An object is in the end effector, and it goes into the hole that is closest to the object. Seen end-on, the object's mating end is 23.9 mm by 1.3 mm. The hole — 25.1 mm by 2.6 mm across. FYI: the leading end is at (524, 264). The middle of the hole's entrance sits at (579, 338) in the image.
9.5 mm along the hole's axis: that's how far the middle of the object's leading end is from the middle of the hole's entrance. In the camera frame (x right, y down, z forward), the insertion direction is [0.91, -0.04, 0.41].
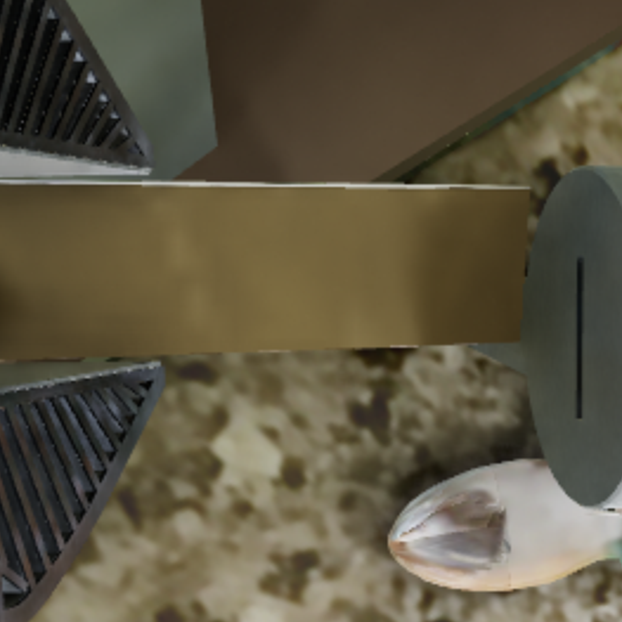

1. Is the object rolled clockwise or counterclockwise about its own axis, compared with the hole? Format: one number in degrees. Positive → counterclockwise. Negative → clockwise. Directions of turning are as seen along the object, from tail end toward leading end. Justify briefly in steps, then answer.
Across its leading end, its midline runs from (519, 340) to (529, 187)
Matched to the hole, that would run from (524, 343) to (524, 185)
So it's rolled about 12° clockwise
=> -12
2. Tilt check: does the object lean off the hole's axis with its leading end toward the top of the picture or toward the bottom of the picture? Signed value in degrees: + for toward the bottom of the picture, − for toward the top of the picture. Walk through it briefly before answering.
Leading end at (524, 264)
50 mm back along its center line: (172, 267)
If it were straight, that would be at (172, 265)
The difference has a component of 2.5 px toward the bottom of the picture
At about 7.45 px/mm, that's 2.5 / 7.45 = 0.3 mm
Its tail end leans asin(0.3 / 50) = 0° that way
=> 0
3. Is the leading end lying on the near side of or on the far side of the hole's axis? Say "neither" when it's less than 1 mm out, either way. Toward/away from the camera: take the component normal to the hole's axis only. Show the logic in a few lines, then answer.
Leading end at (524, 264), hole at (579, 338)
Gap along the axis ≈ 9.5 mm
Pushed straight in, it lands at (584, 264)
Its miss has a component of 5.6 px to the near side
Scale that way ≈ 2.4 px/mm
Offset = 5.6 / 2.4 = 2.3 mm
=> Near side
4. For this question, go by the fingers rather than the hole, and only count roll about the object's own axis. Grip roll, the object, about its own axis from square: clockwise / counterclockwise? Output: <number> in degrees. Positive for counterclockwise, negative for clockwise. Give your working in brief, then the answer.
Across its leading end, its midline runs from (519, 340) to (529, 187)
Square in the fingers, that would run from (525, 343) to (523, 185)
So it's rolled about 14° clockwise
=> -14
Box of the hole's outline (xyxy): [575, 257, 583, 421]
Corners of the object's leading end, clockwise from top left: (528, 187), (530, 188), (520, 341), (518, 340)
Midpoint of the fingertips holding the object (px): (56, 269)
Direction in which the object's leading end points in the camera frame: [0.91, -0.04, 0.42]
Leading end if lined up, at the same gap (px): (520, 339)
